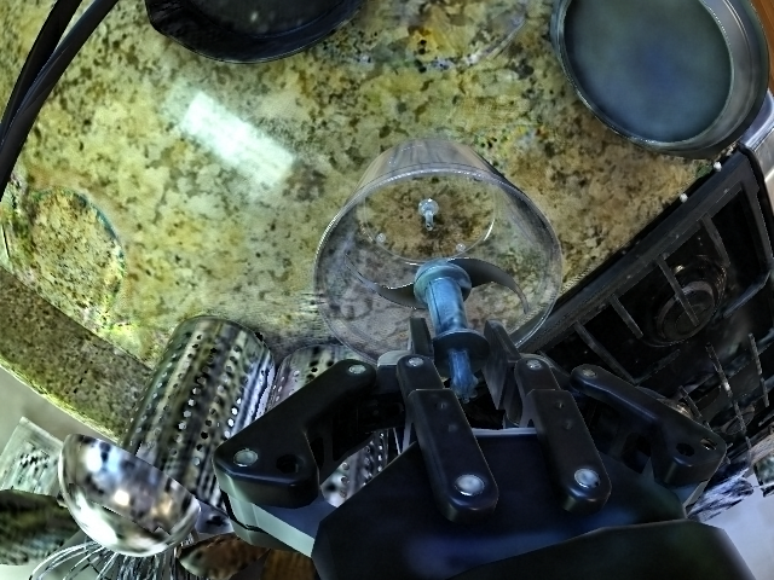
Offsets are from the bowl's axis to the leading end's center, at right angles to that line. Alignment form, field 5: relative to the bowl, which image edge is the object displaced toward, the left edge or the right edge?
Right edge

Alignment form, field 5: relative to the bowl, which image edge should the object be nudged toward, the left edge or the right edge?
Left edge

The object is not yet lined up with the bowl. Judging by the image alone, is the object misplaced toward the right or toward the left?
Toward the right

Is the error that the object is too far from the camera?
No
